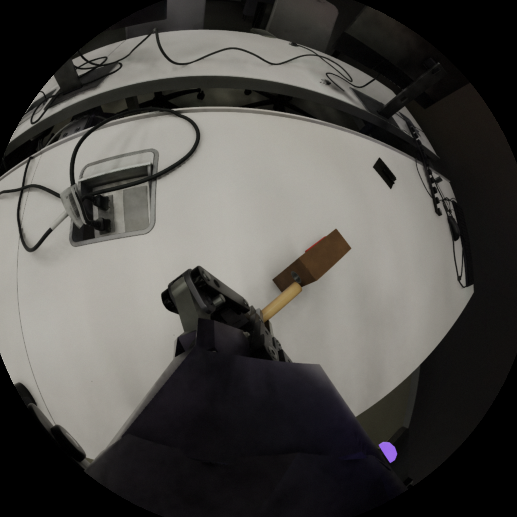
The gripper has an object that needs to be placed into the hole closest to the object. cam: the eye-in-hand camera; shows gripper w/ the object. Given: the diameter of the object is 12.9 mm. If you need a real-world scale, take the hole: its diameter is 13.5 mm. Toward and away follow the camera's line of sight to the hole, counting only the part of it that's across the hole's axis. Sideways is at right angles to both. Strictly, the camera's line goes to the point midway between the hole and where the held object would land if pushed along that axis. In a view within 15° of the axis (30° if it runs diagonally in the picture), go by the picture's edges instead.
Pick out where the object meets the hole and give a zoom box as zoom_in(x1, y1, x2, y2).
zoom_in(240, 250, 340, 350)
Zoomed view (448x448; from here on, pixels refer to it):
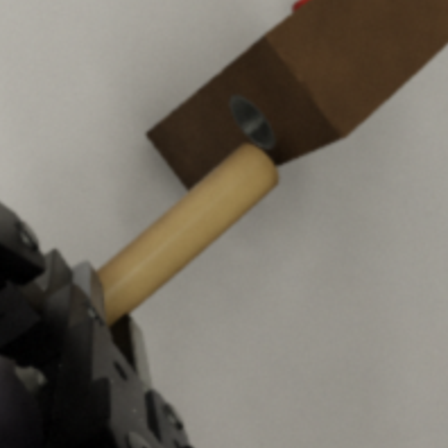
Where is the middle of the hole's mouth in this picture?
(252, 122)
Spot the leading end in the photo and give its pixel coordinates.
(258, 166)
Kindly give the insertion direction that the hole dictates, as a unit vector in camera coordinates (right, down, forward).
[0.79, -0.54, 0.31]
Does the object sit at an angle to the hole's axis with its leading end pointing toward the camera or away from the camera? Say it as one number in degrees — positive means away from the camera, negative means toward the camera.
7
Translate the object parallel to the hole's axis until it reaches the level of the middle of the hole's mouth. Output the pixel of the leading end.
(272, 154)
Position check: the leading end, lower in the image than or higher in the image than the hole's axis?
lower
